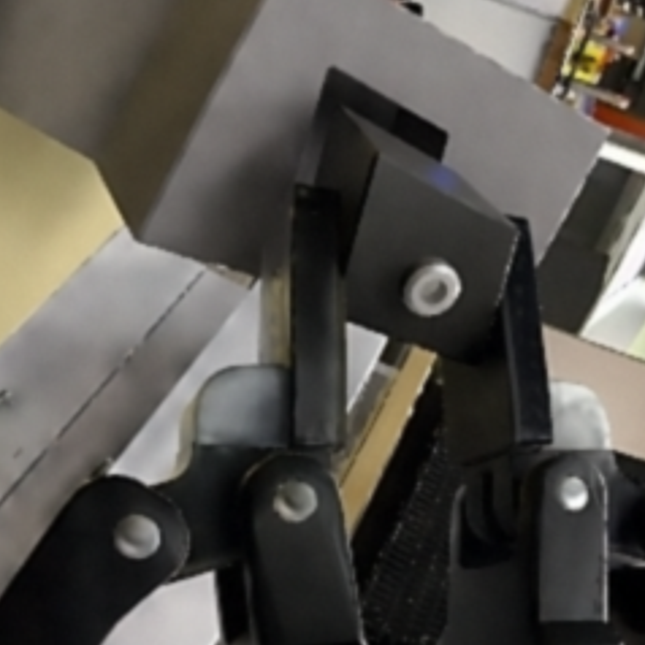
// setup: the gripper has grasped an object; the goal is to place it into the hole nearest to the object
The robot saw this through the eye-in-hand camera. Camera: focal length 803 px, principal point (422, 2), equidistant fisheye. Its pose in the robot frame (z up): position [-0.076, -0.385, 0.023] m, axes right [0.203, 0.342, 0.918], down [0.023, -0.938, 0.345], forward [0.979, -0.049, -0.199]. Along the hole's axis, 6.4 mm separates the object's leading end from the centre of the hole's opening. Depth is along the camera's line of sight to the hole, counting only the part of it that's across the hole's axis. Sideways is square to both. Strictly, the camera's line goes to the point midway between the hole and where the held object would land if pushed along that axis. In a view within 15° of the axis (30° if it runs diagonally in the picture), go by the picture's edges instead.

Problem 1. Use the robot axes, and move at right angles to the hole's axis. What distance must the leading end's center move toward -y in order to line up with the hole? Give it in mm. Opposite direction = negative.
-1.9
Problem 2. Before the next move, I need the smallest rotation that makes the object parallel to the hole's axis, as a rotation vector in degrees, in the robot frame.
[1, 17, 1]
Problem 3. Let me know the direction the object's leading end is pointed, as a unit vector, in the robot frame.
[0.85, -0.02, -0.52]
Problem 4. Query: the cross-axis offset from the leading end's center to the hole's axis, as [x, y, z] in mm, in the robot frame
[0.7, 1.9, 0.6]
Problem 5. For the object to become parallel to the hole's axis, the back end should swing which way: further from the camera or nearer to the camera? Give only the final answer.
Further
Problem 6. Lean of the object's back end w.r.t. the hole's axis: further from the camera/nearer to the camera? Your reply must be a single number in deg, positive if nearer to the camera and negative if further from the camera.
16
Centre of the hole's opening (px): (372, 179)
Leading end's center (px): (383, 205)
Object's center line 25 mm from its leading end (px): (433, 271)
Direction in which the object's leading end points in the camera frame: [-0.32, -0.14, 0.94]
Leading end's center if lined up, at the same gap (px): (392, 195)
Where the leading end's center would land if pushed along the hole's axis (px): (364, 189)
